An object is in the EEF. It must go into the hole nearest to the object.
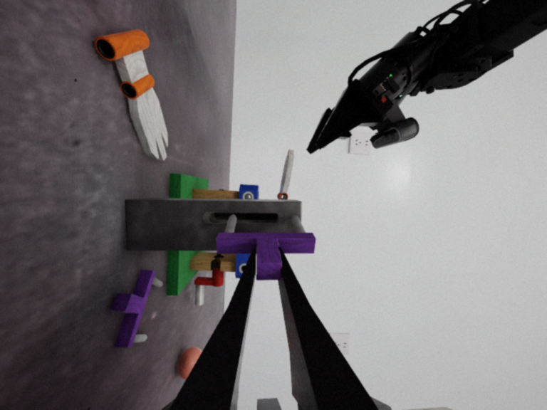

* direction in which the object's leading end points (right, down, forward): [-0.08, -0.35, 0.94]
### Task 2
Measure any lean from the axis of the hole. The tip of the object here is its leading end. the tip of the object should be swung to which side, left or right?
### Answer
right
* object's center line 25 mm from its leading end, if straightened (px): (264,219)
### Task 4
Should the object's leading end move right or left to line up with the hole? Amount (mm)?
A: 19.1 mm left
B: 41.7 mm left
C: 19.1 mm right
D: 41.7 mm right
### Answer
A
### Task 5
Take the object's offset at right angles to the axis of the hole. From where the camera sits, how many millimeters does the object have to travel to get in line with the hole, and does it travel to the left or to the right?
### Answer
19.1 mm, to the left
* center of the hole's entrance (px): (243,217)
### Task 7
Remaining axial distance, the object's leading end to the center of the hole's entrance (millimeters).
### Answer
Can't tell exactly when looking along the axis: probably 0 to 9 mm. A side view would help.
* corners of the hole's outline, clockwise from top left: (208,212), (278,213), (278,223), (208,222)
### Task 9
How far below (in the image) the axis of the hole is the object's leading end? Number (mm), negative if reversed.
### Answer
-2.1
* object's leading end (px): (264,215)
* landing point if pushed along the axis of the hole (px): (264,215)
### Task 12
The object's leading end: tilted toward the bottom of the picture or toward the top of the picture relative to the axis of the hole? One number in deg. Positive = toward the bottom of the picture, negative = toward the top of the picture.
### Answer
-16
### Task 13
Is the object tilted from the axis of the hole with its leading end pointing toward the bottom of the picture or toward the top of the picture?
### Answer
up
